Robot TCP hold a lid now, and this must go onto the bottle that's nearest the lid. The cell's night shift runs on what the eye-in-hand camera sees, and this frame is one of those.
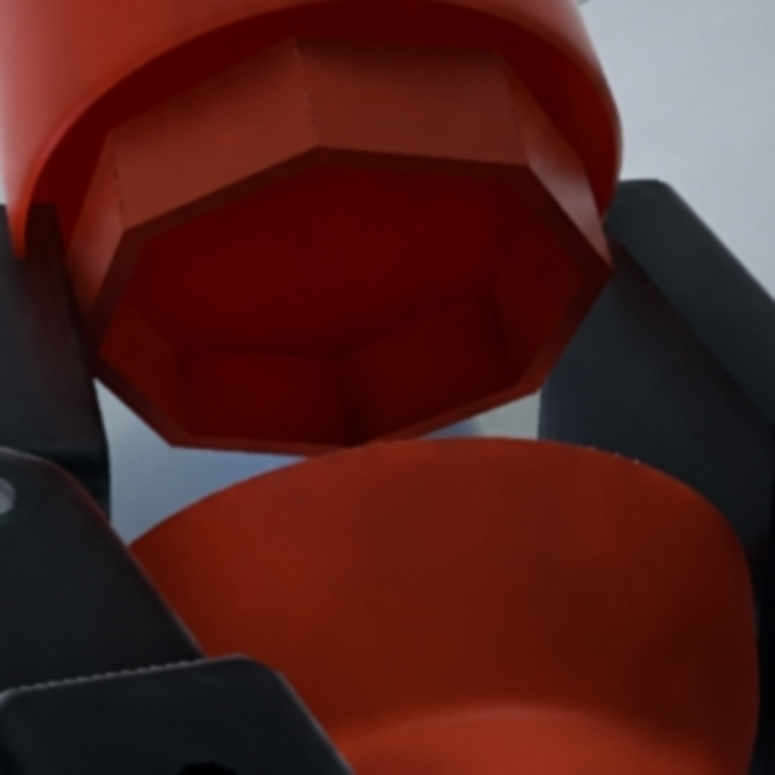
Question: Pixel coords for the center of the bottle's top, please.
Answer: (340, 315)
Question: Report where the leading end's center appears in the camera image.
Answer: (398, 627)
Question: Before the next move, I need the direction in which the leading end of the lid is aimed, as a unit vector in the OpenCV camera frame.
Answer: [-0.01, -0.75, 0.66]
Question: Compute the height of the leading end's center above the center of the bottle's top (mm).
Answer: 16.6 mm
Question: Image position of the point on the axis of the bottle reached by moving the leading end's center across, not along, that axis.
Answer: (392, 576)
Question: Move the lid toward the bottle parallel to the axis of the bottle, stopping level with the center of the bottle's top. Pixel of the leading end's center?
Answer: (347, 368)
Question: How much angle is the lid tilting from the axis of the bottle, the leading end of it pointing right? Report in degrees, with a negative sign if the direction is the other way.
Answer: 0
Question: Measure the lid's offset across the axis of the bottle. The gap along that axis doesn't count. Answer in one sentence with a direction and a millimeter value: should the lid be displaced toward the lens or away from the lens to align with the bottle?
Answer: It should be displaced 5.2 mm toward the lens.
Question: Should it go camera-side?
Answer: Yes.
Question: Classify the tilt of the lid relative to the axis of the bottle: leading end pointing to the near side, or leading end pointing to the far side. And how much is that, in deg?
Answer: Far side, 1 degree
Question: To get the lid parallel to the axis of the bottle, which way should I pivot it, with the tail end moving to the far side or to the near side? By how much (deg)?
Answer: Far side, 1 degree
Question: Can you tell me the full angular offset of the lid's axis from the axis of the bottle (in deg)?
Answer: 1 degree
